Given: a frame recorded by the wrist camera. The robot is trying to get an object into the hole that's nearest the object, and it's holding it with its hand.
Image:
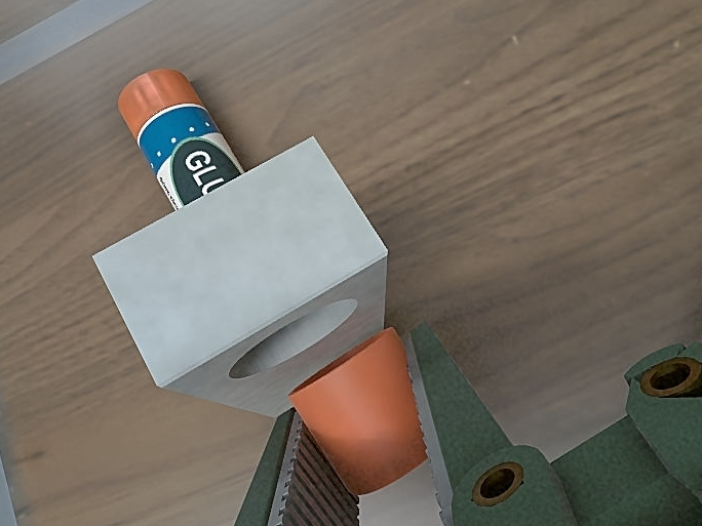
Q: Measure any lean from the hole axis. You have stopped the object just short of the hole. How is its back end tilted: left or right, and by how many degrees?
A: Right, 2°

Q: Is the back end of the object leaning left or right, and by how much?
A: Right, 2°

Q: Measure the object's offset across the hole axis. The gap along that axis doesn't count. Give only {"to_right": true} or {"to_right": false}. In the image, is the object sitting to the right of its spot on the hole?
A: {"to_right": true}

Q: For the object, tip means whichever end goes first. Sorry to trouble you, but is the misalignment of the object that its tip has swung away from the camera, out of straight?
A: No

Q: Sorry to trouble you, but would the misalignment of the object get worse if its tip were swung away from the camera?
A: No

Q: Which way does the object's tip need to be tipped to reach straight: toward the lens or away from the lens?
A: Away from the lens, by 12°.

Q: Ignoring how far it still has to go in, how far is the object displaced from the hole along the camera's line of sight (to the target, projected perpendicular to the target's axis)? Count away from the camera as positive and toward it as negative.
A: +18 mm

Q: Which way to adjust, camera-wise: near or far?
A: Near.

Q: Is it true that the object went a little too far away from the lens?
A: Yes
